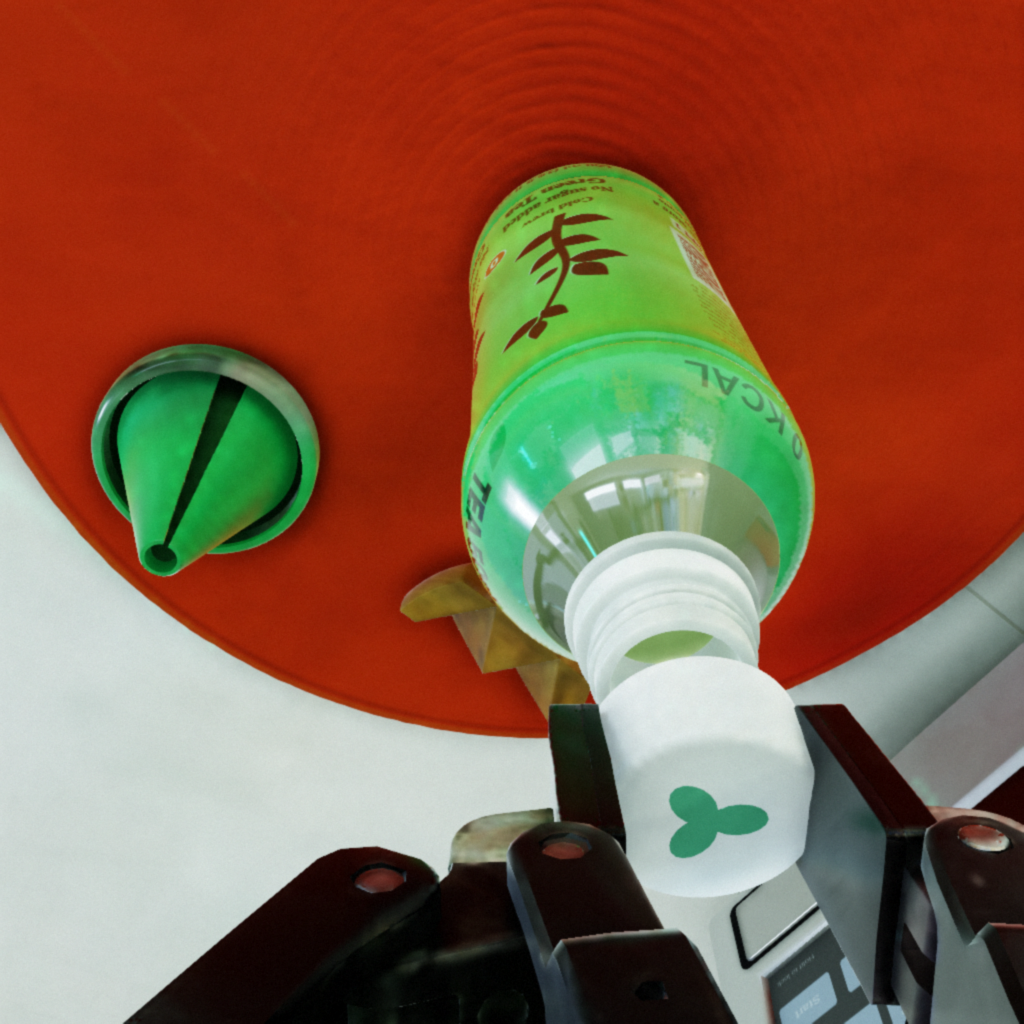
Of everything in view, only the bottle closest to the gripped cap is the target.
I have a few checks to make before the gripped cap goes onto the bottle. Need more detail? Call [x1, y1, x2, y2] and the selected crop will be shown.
[520, 540, 850, 870]
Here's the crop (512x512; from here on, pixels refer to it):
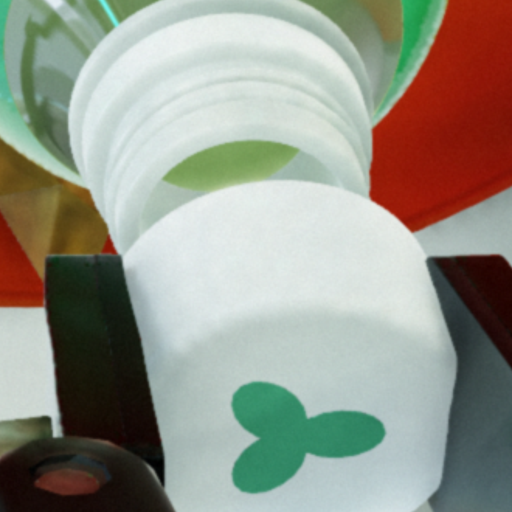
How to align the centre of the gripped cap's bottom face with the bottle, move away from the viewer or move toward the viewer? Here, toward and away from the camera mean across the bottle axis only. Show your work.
Leading end at x=266, y=307, bottle at x=244, y=229
Gap along the axis ≈ 14.6 mm
Pushed straight on, it lands at x=244, y=210
Its miss has a component of 18.0 px toward the viewer
Scale that way ≈ 8.05 px/mm
Offset = 18.0 / 8.05 = 2.2 mm
So: Away
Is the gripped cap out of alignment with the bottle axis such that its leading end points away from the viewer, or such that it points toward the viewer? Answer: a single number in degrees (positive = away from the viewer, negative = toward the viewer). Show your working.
If it were straight, the gripped cap would be seen about 41° from end-on
It's seen about 42° from end-on
Its back end leans 42 - 41 = 1° away from the viewer, so its leading end points toward the viewer
So: -1
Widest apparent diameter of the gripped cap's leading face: 333 px
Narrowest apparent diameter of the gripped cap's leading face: 251 px
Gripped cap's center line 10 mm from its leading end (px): x=284, y=384
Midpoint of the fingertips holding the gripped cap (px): x=275, y=361
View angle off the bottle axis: 39°
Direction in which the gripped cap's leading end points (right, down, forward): [-0.02, -0.51, 0.86]
